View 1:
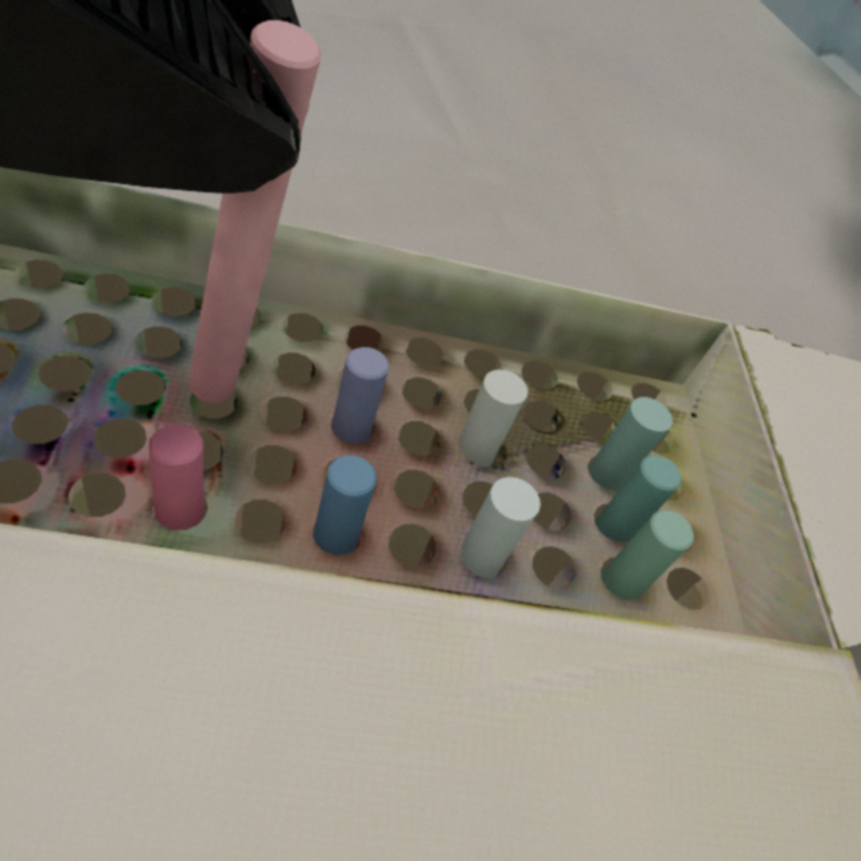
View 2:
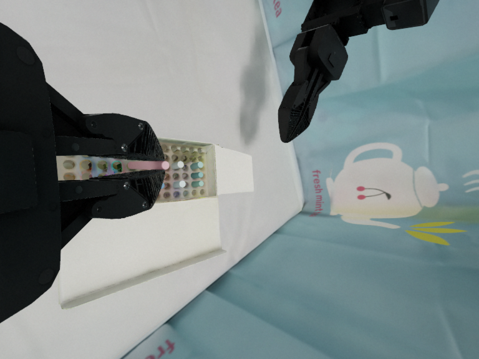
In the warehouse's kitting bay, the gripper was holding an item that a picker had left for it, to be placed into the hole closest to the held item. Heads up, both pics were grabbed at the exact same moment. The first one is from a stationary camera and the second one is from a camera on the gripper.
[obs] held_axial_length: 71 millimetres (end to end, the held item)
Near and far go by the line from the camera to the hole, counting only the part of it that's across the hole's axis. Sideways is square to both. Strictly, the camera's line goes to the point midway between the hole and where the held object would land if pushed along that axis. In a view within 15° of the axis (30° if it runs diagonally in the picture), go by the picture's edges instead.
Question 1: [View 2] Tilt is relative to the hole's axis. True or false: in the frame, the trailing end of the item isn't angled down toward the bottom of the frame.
False
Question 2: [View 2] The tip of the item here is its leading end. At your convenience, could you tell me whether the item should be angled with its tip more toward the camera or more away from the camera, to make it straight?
Away
